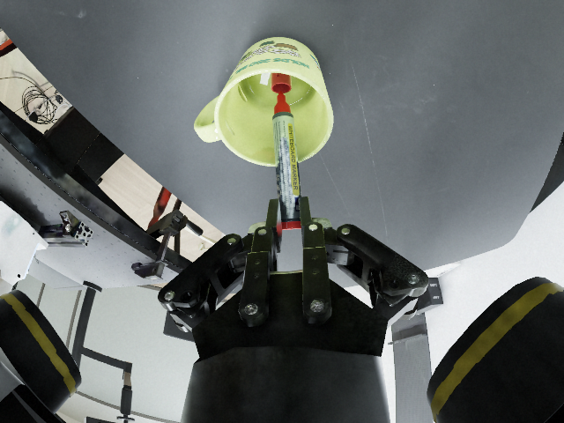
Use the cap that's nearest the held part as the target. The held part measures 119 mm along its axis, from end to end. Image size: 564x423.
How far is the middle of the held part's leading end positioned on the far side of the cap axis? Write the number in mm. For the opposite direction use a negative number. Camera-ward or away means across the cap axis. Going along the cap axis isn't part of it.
1.5
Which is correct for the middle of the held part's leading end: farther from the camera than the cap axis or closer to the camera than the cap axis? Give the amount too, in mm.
farther, 1.5 mm
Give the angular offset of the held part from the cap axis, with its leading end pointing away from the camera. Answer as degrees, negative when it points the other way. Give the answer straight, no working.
1
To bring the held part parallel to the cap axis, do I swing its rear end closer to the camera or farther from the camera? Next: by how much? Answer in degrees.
farther, 1 deg
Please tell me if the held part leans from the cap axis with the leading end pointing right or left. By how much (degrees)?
left, 3 deg
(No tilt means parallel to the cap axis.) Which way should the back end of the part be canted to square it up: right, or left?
It should be canted left.
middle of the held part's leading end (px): (280, 90)
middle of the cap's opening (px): (281, 88)
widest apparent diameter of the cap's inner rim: 17 px
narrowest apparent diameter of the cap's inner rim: 9 px
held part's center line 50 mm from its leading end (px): (285, 142)
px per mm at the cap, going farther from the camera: 0.6
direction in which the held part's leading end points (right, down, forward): [-0.07, -0.99, 0.10]
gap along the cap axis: 1.6 mm
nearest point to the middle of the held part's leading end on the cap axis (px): (281, 89)
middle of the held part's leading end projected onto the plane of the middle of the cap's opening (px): (280, 89)
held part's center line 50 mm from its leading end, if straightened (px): (281, 142)
